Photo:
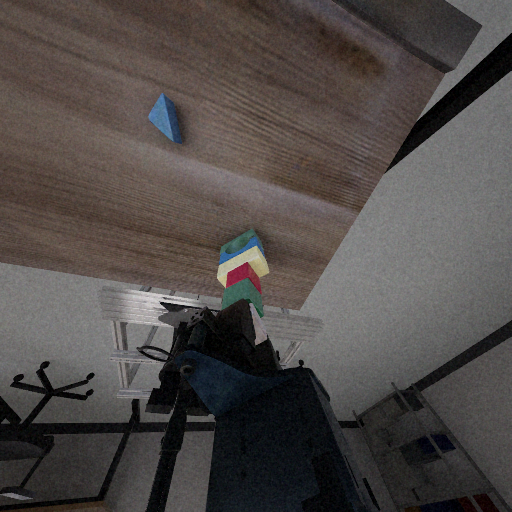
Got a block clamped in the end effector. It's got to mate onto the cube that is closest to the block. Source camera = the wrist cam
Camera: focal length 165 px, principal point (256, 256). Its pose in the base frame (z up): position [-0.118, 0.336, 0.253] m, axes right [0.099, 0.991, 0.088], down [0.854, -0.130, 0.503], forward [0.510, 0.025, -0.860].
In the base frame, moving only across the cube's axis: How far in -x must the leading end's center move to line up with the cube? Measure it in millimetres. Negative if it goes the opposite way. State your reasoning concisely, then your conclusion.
Move right ≈ 0.3 mm, along [0.12, 0.99, 0.00]
Move away from the camera ≈ -0.2 mm, along [0.99, -0.12, 0.00]
x: 0.3 × 0.12 + -0.2 × 0.99 = -0.2 mm
Final answer: 0.2

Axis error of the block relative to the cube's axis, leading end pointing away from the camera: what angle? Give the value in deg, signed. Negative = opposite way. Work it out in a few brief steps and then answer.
If it were straight, the block would be seen about 52° from end-on
It's seen about 38° from end-on
Its rear end leans 52 - 38 = 14° towards the camera, so its leading end points away from the camera
Final answer: 14

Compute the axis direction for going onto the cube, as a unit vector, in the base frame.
[0.00, 0.00, -1.00]

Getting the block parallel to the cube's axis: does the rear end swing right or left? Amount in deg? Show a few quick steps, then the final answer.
Leading end at (243, 322)
10 mm back along its center line: (243, 330)
If it were straight, that would be at (243, 332)
The difference has a component of 0.1 px right
At about 1.24 px/mm, that's 0.1 / 1.24 = 0.1 mm
Its rear end leans asin(0.1 / 10) = 1° that way, so its leading end points left
Final answer: 1° left

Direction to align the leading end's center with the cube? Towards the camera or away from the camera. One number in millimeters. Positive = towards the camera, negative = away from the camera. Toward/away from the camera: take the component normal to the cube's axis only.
0.2

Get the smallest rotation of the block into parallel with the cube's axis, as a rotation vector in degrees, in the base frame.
[2, 14, 0]

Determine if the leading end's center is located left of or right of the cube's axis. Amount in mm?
0.3 mm left

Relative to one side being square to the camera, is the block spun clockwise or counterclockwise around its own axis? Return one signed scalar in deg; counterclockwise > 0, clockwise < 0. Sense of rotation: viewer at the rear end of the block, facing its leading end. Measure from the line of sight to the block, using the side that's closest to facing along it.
24
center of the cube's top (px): (243, 314)
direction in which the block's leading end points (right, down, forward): [-0.10, -0.28, 0.95]
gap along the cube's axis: 8.4 mm
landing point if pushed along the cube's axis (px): (242, 314)
